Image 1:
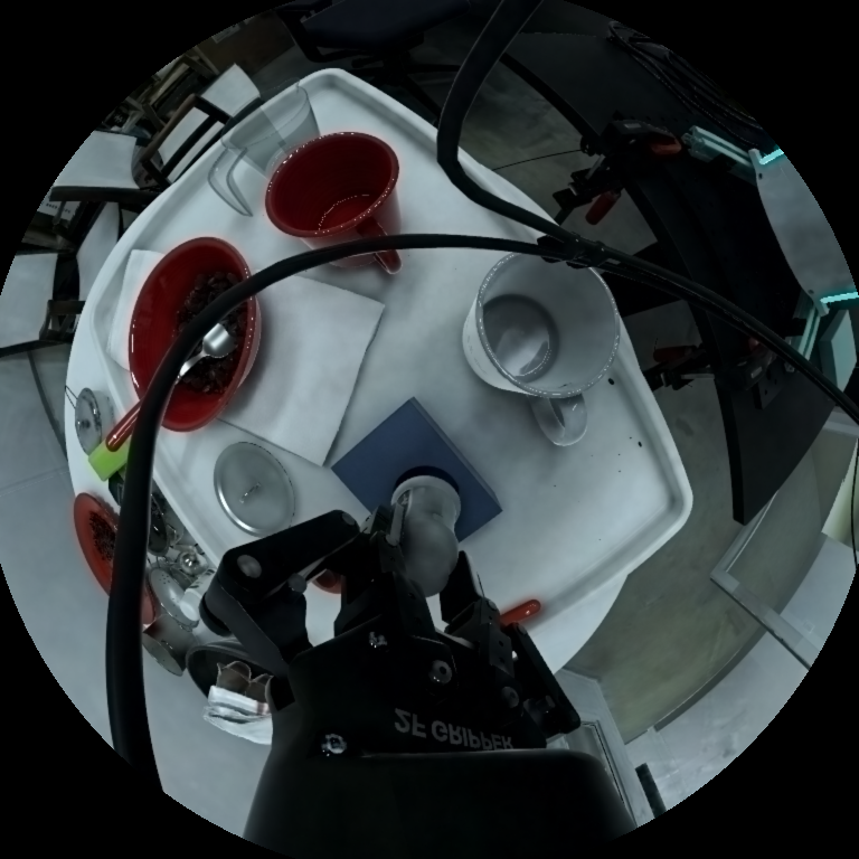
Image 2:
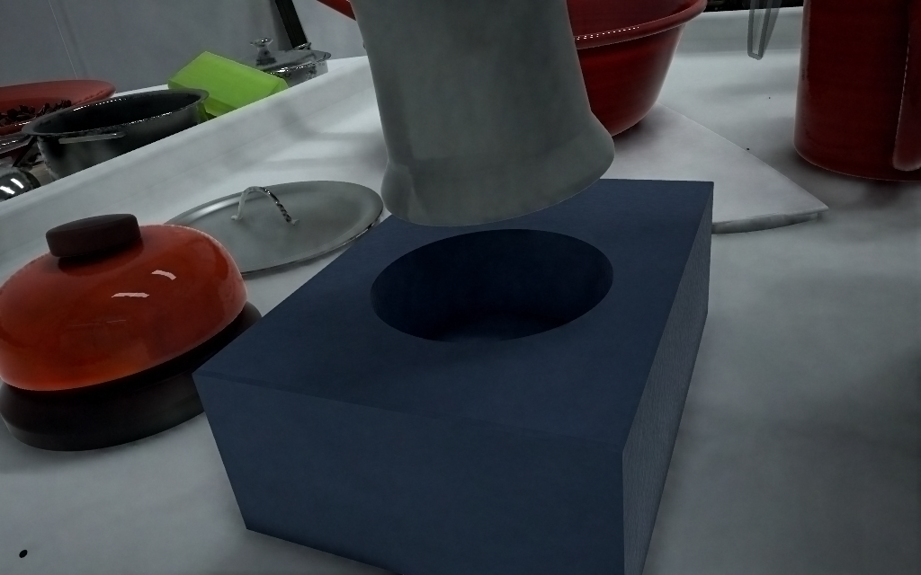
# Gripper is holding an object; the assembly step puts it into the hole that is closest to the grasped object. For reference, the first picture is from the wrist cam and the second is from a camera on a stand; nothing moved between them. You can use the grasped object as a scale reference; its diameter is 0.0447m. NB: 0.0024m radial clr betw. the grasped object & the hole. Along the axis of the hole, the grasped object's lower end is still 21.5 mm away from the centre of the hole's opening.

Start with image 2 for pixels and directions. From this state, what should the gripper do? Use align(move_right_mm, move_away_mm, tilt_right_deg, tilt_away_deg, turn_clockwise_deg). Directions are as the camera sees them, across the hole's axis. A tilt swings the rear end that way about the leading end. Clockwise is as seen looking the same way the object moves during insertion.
align(-3.5, -0.8, 6, 2, 0)
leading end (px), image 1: [425, 506]
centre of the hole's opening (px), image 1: [426, 498]
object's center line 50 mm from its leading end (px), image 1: [420, 554]
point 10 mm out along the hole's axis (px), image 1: [425, 504]
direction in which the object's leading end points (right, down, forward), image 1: [0.04, -0.27, 0.96]
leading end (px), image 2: [496, 174]
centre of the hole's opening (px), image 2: [489, 277]
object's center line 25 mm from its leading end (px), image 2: [468, 41]
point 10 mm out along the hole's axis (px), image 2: [484, 232]
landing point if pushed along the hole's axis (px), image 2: [506, 274]
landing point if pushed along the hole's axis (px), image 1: [427, 494]
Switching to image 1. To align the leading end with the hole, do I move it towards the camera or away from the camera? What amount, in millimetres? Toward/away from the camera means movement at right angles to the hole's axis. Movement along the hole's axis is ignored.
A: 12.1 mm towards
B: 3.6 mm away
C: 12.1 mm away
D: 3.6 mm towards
B
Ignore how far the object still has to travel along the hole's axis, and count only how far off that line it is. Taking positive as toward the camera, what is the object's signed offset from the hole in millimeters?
+3.6 mm
